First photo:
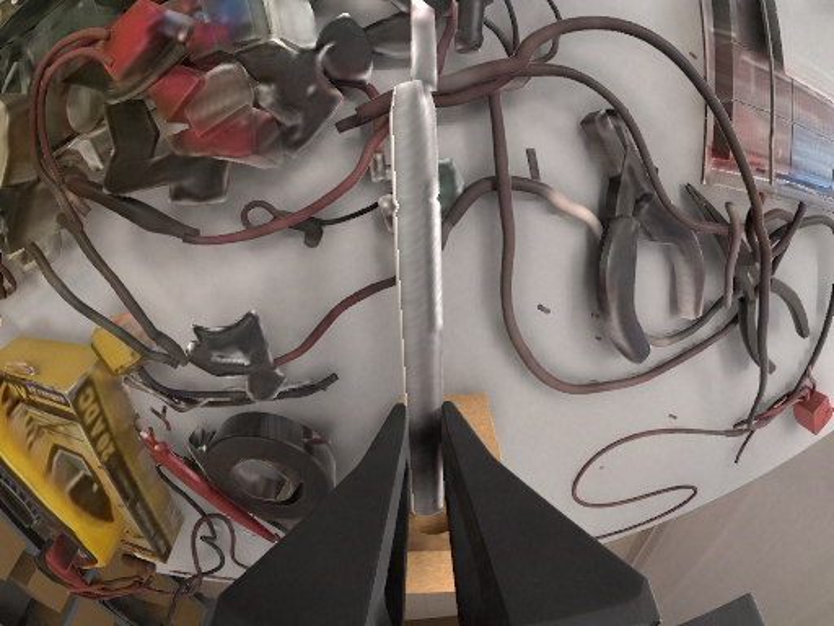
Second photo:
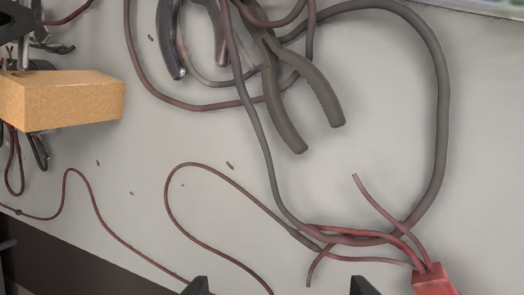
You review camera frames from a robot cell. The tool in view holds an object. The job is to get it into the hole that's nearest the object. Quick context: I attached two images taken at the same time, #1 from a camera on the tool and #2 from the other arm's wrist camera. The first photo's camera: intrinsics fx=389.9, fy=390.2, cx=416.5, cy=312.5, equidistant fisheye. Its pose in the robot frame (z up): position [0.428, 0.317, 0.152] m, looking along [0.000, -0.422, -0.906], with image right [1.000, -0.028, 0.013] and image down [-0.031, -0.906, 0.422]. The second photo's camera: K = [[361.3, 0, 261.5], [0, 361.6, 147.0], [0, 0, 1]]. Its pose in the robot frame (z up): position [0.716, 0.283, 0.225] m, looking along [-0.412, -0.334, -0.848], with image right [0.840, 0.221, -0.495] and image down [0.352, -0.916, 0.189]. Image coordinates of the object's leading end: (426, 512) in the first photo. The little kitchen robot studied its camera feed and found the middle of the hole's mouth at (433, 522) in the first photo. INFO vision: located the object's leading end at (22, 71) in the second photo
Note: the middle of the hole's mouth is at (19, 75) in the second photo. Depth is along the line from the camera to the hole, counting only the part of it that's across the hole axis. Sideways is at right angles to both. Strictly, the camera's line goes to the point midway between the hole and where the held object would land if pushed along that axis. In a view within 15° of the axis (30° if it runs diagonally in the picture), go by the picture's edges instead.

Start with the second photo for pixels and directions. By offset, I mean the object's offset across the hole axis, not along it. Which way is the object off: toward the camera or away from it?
Away from the camera, 3.3 mm.

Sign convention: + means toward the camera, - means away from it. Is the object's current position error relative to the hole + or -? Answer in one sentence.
The error is -.

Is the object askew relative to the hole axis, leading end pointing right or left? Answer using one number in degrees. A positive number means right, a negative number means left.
-2.2

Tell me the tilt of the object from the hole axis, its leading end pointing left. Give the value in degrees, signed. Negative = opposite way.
2.2

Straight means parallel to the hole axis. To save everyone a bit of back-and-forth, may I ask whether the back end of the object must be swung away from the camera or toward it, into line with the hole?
Toward

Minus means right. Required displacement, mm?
1.6 mm

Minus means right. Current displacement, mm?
-1.6 mm
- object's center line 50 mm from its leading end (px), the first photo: (422, 394)
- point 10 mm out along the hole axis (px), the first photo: (433, 505)
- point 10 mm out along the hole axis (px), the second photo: (19, 62)
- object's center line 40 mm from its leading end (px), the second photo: (24, 17)
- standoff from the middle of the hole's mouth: 2.3 mm
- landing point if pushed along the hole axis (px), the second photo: (22, 74)
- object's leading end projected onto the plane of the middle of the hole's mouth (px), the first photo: (426, 516)

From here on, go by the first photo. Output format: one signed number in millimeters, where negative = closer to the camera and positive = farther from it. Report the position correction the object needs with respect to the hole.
-2.9
